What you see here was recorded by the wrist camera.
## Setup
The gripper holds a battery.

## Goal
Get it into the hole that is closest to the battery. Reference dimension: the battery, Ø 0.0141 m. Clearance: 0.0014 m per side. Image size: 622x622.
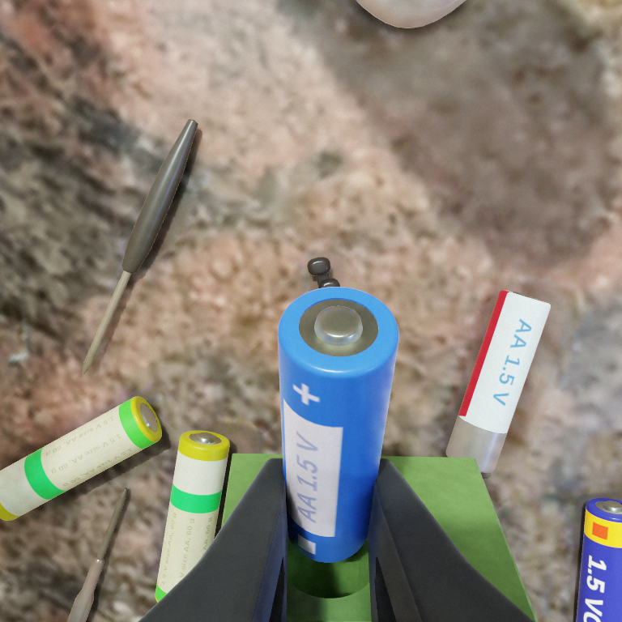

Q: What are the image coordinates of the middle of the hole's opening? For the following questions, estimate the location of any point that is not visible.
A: (327, 558)

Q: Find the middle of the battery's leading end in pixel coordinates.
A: (327, 524)

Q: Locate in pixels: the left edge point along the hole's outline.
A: (279, 555)

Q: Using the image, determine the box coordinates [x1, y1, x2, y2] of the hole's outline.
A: [279, 524, 376, 598]

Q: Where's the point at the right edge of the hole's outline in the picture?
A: (376, 562)

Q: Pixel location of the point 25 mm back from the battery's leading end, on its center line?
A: (331, 443)

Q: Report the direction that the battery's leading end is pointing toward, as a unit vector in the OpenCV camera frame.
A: [-0.01, 0.69, 0.72]

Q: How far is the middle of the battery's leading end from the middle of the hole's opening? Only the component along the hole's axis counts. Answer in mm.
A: 7.8 mm

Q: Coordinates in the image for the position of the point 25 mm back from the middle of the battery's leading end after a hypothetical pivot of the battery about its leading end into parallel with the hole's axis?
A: (334, 398)

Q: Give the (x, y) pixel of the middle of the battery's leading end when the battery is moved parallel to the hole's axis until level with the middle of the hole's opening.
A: (325, 559)

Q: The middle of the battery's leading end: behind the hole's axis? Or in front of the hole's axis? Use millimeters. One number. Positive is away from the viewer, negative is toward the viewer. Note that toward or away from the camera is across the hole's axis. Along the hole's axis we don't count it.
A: -0.1

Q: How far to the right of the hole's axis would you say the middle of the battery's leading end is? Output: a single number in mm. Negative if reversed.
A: -0.4

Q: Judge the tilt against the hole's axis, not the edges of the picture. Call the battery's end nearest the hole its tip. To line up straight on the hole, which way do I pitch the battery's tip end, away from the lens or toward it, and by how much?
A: Toward the lens, 21°

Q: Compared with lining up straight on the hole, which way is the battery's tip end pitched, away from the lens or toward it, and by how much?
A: Away from the lens, 21°
